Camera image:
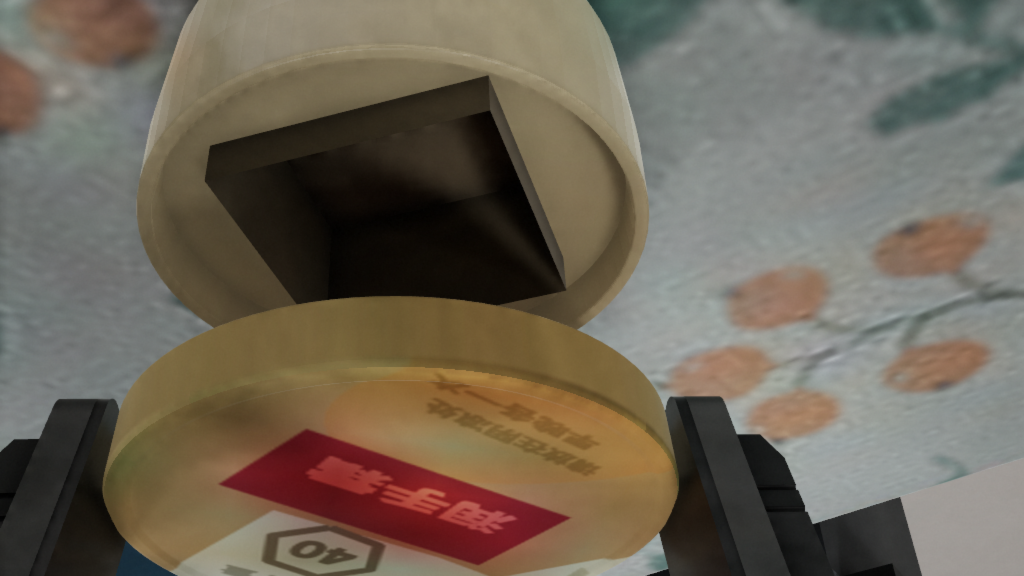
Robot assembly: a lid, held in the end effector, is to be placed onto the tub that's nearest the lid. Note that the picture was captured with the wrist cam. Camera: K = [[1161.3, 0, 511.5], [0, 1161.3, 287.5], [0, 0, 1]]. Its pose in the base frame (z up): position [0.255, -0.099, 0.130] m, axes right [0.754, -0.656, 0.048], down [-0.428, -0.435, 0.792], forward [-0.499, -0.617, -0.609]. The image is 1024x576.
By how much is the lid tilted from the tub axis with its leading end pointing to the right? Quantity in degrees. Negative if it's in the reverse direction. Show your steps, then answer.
Leading end at (398, 449)
10 mm back along its center line: (397, 517)
If it were straight, that would be at (397, 516)
The difference has a component of 0.2 px to the right
At about 7.59 px/mm, that's 0.2 / 7.59 = 0.0 mm
Its back end leans asin(0.0 / 10) = 0° that way
=> 0
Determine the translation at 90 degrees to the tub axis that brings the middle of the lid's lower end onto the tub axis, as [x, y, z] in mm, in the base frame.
[13.9, 14.1, 0.0]
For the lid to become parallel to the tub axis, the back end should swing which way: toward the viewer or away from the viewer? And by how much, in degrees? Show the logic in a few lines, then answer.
If it were straight, the lid would be seen about 60° from end-on
It's seen about 62° from end-on
Its back end leans 62 - 60 = 2° away from the viewer, so its leading end points toward the viewer
=> toward, 2 degrees
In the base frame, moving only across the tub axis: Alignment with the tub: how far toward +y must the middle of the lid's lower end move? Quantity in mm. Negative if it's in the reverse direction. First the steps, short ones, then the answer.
Move to the right ≈ -0.4 mm, along [0.70, -0.72, 0.00]
Move away from the viewer ≈ -19.8 mm, along [-0.72, -0.70, 0.00]
y: -0.4 × -0.72 + -19.8 × -0.7 = 14.1 mm
=> 14.1
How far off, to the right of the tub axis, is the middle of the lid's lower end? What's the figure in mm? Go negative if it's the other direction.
0.4
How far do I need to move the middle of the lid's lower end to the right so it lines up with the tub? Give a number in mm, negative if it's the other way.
-0.4
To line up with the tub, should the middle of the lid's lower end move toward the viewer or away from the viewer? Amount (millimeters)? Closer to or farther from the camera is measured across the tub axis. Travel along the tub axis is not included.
toward, 19.8 mm
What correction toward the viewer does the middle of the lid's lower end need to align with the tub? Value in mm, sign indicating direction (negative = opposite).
19.8
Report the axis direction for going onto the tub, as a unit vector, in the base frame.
[0.00, 0.00, -1.00]
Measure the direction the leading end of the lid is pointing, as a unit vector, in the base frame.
[0.02, 0.03, -1.00]
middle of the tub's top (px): (397, 241)
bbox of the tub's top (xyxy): [140, 48, 649, 378]
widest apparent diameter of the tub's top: 509 px
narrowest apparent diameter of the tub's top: 329 px
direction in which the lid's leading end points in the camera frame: [-0.05, -0.81, 0.58]
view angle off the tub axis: 50 degrees
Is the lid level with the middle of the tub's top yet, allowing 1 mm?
no
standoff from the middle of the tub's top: 20.8 mm
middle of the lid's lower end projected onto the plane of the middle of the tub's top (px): (399, 327)
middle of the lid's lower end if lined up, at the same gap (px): (395, 369)
